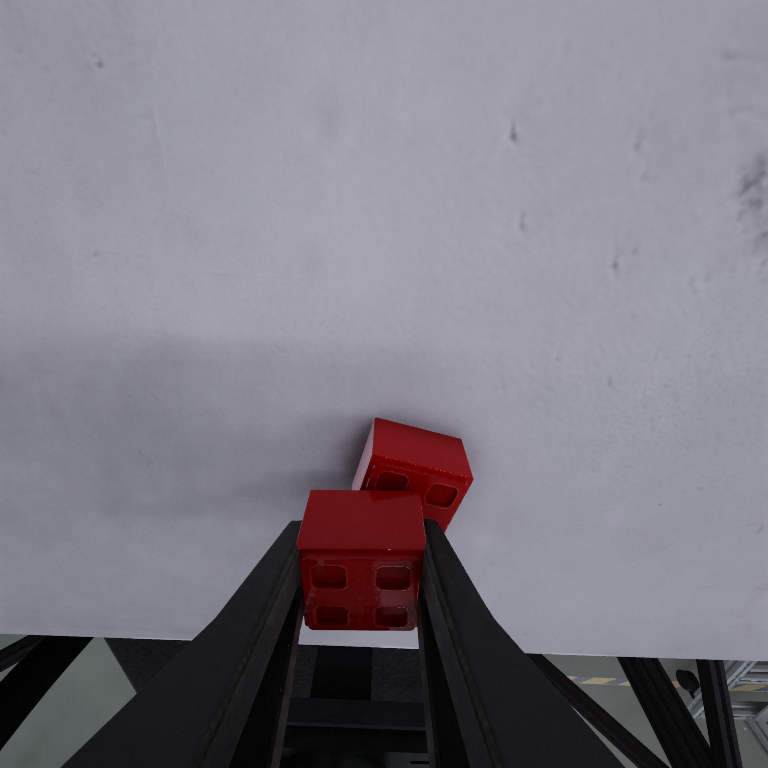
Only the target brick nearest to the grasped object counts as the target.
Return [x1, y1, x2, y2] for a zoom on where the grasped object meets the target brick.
[290, 370, 630, 710]
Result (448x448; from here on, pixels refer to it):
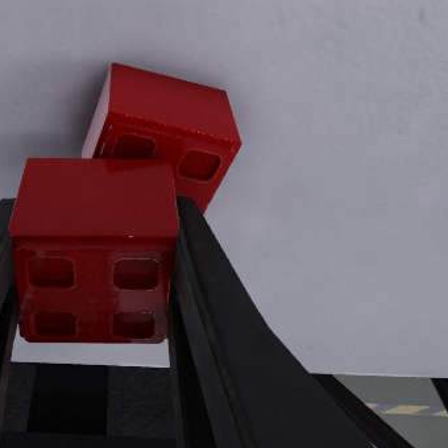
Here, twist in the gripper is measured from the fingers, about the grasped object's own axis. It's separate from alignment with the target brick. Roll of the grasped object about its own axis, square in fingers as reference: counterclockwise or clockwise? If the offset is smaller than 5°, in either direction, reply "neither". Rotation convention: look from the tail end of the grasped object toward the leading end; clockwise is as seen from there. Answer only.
neither
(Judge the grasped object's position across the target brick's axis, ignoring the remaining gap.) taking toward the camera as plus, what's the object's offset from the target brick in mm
-5 mm
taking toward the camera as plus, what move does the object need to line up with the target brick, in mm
+5 mm
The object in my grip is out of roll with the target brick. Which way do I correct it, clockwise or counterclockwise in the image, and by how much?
Clockwise, by 15.3°.
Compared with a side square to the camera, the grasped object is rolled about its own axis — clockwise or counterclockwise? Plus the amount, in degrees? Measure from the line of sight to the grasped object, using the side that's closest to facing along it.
Counterclockwise, 2.5°
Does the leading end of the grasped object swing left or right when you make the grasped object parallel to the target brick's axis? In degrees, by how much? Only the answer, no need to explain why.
Right, 0.9°
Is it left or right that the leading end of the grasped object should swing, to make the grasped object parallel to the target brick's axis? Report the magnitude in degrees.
Right, 0.9°
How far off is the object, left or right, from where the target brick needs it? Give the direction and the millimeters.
13 mm left
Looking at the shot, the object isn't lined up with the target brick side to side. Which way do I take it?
Right
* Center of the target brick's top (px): (155, 182)
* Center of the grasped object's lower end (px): (99, 209)
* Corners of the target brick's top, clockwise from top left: (112, 121), (237, 151), (192, 234), (80, 210)
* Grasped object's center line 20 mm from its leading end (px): (94, 295)
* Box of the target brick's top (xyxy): [80, 121, 237, 234]
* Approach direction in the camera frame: [0.01, -0.46, 0.89]
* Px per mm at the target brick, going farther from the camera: 3.1
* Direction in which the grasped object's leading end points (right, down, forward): [0.00, -0.44, 0.90]
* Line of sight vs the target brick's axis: 47.4°
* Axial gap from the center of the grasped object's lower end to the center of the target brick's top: 3 mm
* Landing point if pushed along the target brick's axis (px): (99, 198)
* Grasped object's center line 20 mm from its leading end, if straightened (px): (92, 297)
